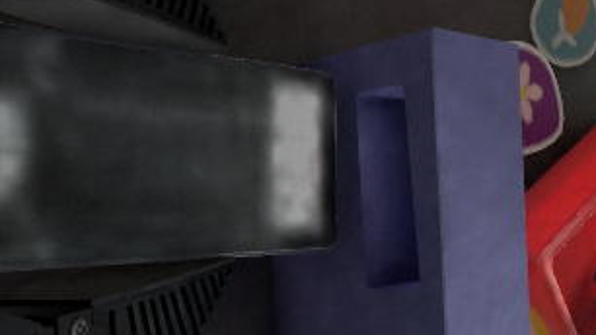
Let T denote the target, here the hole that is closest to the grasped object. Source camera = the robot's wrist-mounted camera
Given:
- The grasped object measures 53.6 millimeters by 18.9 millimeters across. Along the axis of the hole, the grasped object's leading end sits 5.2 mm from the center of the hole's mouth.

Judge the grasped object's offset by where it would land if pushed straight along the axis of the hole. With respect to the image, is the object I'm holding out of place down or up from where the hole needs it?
up
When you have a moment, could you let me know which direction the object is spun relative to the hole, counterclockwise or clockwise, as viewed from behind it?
Clockwise
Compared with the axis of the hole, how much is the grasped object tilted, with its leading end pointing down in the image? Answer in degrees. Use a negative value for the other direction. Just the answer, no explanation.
+1
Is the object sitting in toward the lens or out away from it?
out
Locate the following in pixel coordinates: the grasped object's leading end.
(322, 162)
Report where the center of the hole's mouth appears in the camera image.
(387, 189)
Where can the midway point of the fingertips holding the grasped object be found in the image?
(186, 155)
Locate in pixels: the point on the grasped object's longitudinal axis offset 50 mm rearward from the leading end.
(161, 155)
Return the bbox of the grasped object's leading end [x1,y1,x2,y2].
[304, 75, 340, 248]
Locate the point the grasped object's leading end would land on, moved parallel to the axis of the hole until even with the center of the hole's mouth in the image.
(336, 162)
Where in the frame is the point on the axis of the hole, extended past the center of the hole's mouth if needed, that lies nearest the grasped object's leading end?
(373, 190)
